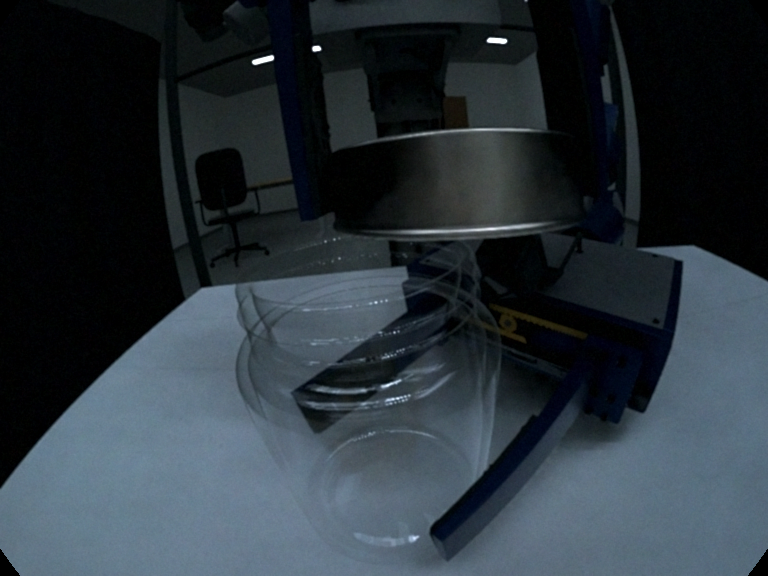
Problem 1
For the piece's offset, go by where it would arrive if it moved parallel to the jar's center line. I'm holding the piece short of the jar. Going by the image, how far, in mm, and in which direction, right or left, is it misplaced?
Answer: 30 mm, right

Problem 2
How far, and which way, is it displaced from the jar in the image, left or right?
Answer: 30 mm right

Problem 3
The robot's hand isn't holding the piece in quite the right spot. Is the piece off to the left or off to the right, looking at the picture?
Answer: It's off to the right.

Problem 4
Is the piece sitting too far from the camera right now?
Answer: Yes
